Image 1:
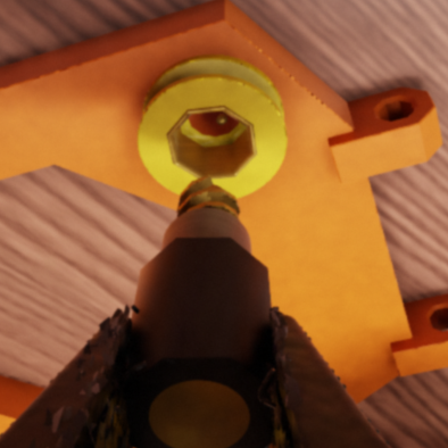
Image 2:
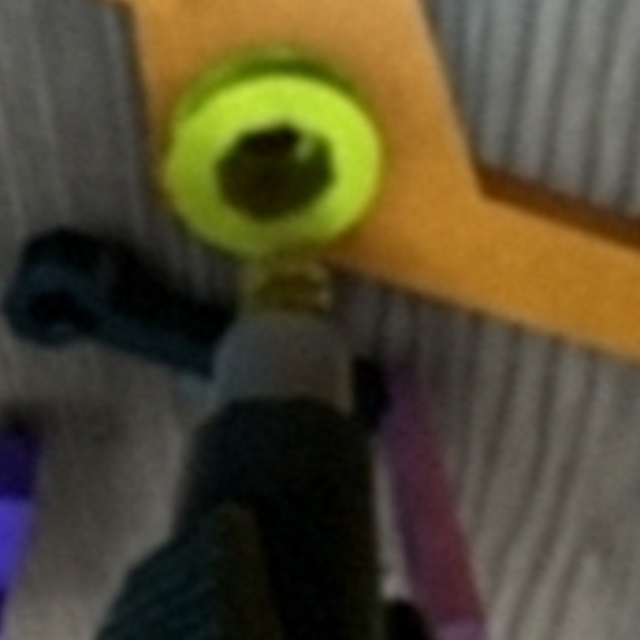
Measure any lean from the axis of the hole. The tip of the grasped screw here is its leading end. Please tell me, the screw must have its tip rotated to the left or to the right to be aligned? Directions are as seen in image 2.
To the left.
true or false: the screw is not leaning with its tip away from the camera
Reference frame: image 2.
true
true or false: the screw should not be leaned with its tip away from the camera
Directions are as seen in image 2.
false
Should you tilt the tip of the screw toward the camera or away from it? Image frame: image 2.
away
